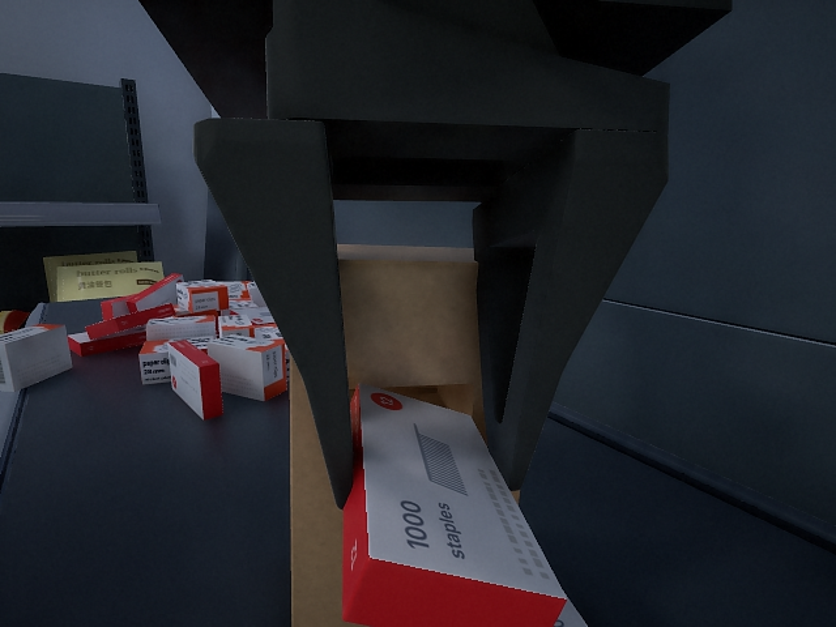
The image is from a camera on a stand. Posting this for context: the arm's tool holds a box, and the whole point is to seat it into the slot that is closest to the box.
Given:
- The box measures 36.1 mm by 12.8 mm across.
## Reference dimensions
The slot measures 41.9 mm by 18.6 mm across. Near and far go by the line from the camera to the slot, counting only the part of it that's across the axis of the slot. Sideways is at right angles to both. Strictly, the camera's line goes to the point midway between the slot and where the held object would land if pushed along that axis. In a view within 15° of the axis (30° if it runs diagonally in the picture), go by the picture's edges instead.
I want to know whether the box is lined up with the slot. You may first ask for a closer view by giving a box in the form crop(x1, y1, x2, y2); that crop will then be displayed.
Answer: crop(280, 257, 650, 627)
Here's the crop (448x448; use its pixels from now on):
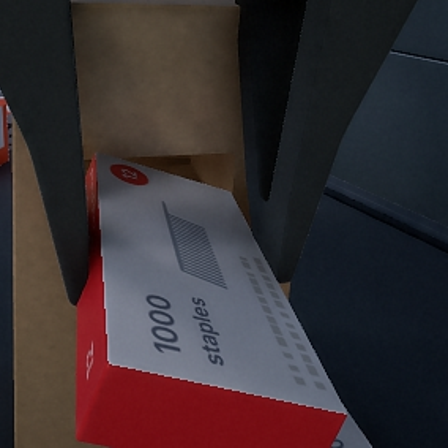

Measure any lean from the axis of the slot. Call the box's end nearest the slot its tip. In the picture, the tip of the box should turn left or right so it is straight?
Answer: left

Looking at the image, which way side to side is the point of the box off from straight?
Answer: Right

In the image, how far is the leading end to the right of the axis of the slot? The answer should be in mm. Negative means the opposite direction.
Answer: 0

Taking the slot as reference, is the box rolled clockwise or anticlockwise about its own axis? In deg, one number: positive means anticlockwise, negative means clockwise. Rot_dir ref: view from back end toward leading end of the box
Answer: -17.8

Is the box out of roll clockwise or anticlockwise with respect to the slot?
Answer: clockwise

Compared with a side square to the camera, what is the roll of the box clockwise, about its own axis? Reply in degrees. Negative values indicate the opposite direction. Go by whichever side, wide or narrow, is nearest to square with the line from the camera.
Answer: 34.2

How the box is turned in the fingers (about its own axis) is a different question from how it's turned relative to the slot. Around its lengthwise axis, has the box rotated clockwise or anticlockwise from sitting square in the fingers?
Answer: clockwise

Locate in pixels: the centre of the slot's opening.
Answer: (154, 191)

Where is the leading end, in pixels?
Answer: (155, 194)

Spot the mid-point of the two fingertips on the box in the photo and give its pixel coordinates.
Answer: (180, 283)

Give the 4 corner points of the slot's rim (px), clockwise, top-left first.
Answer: (70, 160), (235, 152), (230, 219), (69, 231)

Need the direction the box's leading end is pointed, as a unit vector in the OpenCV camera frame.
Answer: [-0.14, -0.26, 0.95]

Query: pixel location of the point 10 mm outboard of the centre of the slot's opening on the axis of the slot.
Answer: (164, 209)

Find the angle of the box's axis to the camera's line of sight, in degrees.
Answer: 28.5°

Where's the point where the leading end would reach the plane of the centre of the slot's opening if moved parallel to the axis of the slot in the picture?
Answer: (153, 190)
